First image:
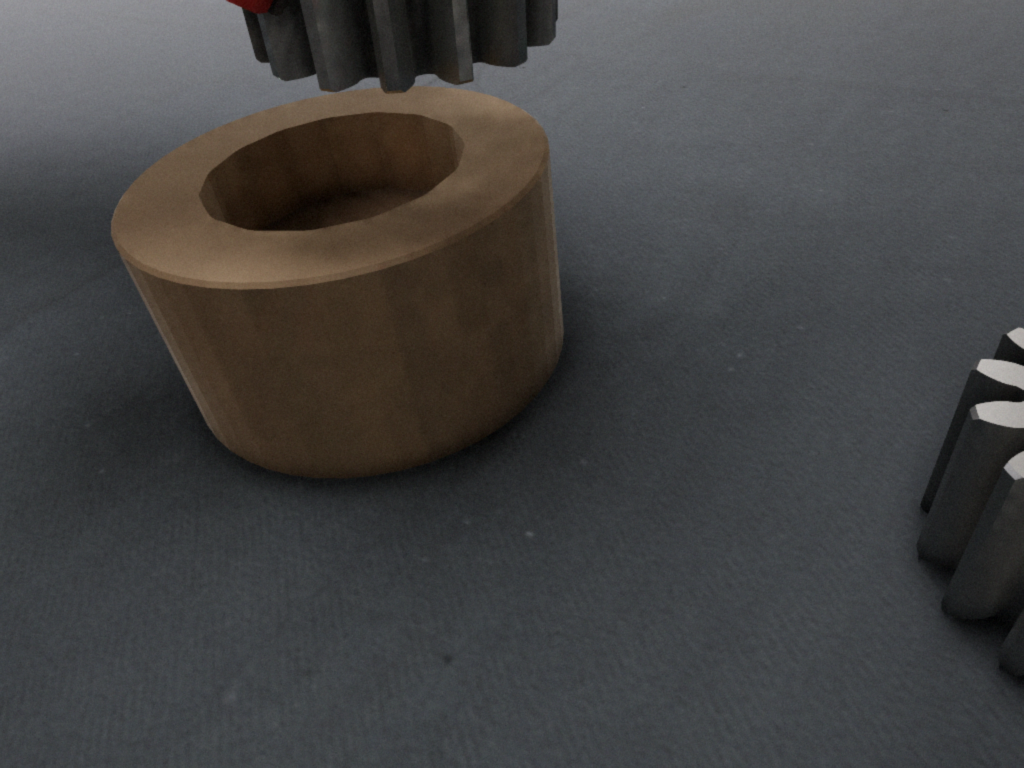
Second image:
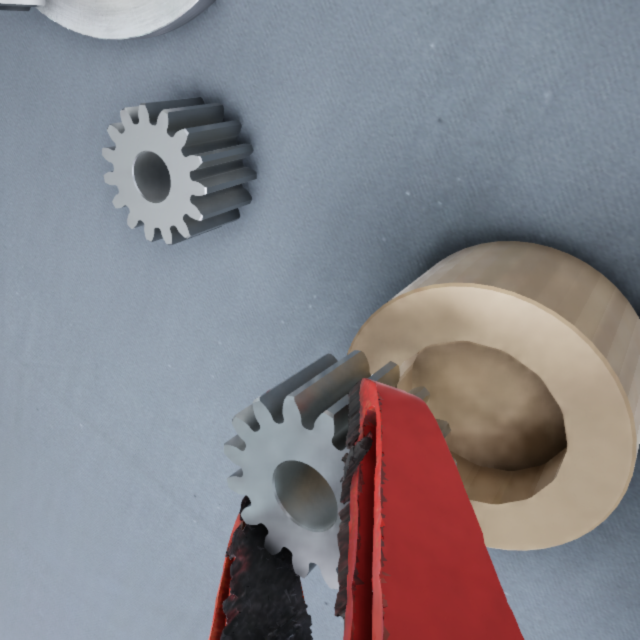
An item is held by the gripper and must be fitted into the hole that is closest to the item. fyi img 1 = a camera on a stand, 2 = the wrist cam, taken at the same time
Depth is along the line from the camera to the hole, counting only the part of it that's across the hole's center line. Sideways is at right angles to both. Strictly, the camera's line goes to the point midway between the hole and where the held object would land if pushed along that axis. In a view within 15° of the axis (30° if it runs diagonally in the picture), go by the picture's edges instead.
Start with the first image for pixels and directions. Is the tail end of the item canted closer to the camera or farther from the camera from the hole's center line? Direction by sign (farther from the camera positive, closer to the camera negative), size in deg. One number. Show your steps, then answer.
If it were straight, the item would be seen about 75° from end-on
It's seen about 73° from end-on
Its tail end leans 75 - 73 = 2° closer to the camera, so its leading end points farther from the camera
So: -2
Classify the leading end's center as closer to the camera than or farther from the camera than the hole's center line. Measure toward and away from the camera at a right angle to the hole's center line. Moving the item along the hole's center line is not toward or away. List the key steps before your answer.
The first image: leading end at [408, 35], hole at [333, 164]
The second image: leading end at [368, 437], hole at [471, 425]
Let g be the gap along the axis, d the offset away from the first image's camera, and s the offset to the right in the first image
s ≈ 15.5 mm
In the first image it looks 14.7 mm out along the axis: 0.93 g + 0.38 d - 0.02 s = 14.7
In the second image it looks -17.0 mm across the axis (right is positive): 0.68 d - 0.73 s = -17.0
Solving: g = 19.6 mm, d = -8.4 mm
So: closer
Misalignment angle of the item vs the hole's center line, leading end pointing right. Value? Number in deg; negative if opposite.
-3
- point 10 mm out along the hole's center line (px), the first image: [316, 103]
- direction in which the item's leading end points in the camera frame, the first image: [0.05, 0.73, 0.68]
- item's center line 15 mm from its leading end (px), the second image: [332, 470]
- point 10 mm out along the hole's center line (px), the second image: [456, 446]
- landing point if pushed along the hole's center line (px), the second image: [403, 398]
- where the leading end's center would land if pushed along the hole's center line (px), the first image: [433, 166]
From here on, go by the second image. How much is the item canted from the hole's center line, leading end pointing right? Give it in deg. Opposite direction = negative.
4
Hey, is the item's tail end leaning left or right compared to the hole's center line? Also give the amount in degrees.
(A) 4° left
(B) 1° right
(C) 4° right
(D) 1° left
A
